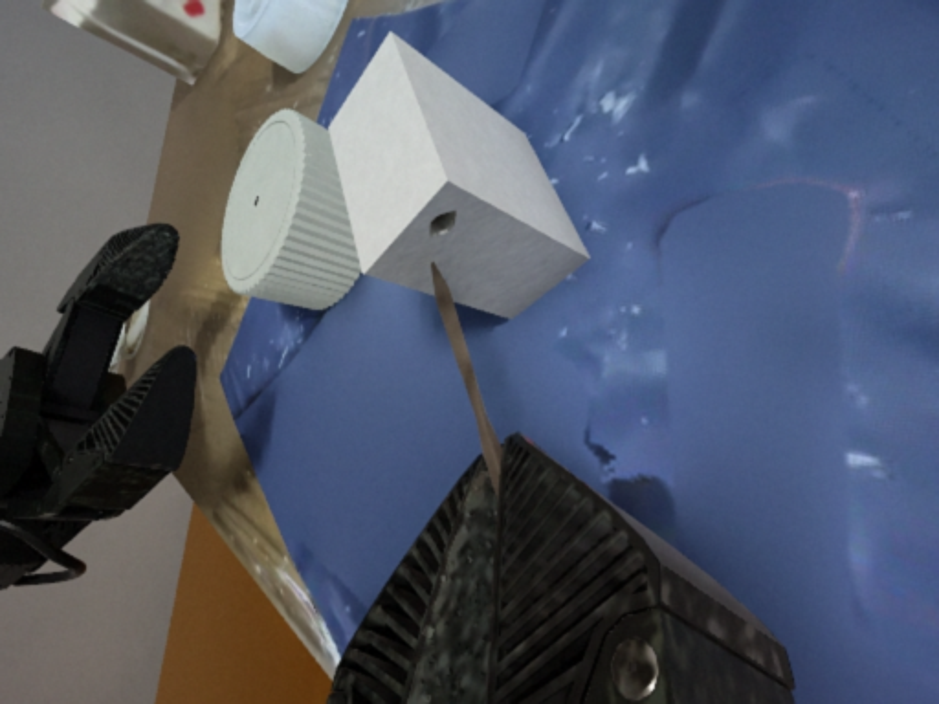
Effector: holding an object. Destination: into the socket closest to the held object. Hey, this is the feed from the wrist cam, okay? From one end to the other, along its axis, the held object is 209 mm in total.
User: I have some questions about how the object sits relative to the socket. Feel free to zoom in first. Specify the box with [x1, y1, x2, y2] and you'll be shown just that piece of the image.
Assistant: [330, 180, 520, 370]
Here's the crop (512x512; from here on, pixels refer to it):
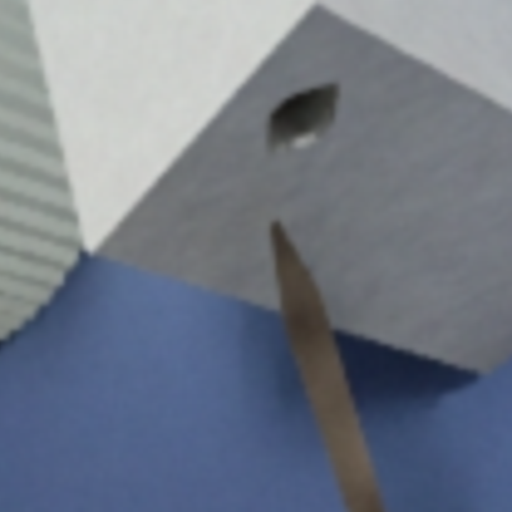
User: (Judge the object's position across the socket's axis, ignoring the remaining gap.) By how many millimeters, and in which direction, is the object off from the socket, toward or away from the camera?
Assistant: 12.0 mm away from the camera
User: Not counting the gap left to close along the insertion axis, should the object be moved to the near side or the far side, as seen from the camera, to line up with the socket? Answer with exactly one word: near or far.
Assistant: near
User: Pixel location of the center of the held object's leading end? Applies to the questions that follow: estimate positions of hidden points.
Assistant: (274, 224)
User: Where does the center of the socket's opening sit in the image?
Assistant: (302, 119)
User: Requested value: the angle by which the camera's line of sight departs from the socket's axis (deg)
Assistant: 48 degrees
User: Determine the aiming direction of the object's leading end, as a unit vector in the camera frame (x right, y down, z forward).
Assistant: [-0.28, -0.84, 0.47]
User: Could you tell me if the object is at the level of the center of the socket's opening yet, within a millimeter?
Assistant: yes
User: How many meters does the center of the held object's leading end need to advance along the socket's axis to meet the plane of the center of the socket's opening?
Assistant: 0.0001 m
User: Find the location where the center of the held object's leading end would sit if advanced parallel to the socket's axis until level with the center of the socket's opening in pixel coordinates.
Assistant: (274, 223)
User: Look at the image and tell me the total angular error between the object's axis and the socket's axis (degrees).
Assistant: 1 degree
